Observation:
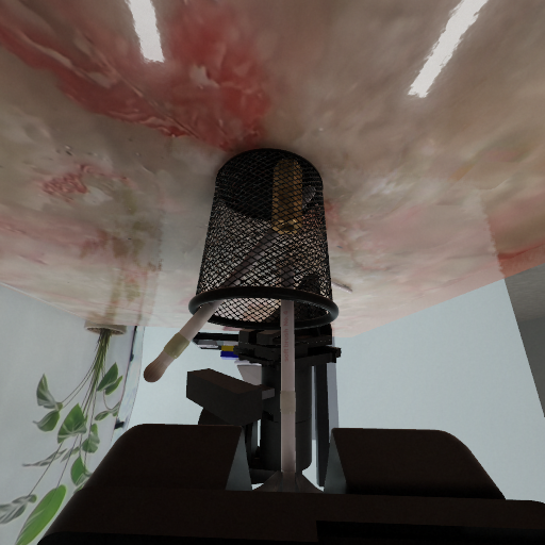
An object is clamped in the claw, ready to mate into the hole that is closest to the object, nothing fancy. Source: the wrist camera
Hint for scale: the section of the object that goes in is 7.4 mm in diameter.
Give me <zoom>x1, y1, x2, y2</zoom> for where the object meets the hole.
<zoom>240, 190, 350, 300</zoom>
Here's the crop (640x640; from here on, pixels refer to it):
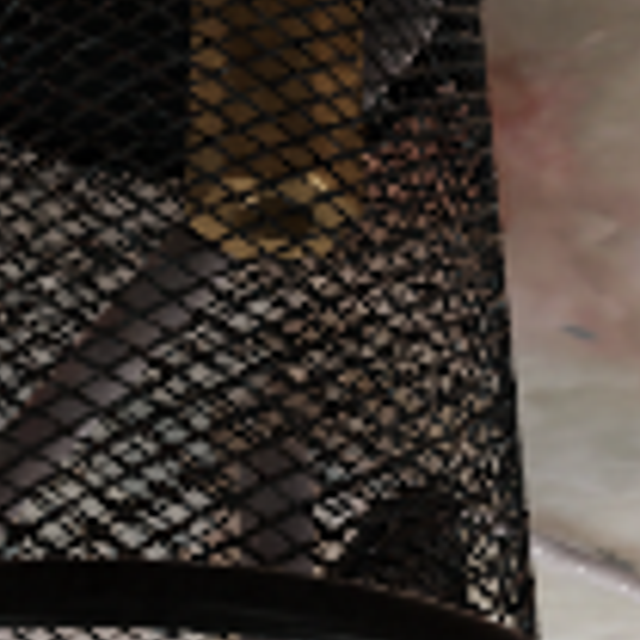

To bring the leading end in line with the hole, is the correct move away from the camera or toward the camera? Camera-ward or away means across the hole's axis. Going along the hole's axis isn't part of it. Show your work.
Leading end at (274, 434), hole at (273, 218)
Gap along the axis ≈ 22.1 mm
Pushed straight in, it lands at (277, 243)
Its miss has a component of 24.3 px away from the camera
Scale that way ≈ 4.92 px/mm
Offset = 24.3 / 4.92 = 4.9 mm
Final answer: Toward

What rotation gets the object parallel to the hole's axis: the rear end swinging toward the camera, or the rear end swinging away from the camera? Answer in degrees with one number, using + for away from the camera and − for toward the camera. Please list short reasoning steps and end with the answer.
If it were straight, the object would be seen about 67° from end-on
It's seen about 72° from end-on
Its rear end leans 72 - 67 = 5° away from the camera, so its leading end points toward the camera
Final answer: -5

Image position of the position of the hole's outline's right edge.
(315, 219)

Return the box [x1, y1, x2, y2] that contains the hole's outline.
[232, 196, 315, 239]

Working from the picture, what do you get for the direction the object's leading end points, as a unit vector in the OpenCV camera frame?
[0.01, -0.96, 0.28]

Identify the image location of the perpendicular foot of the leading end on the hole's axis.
(271, 414)
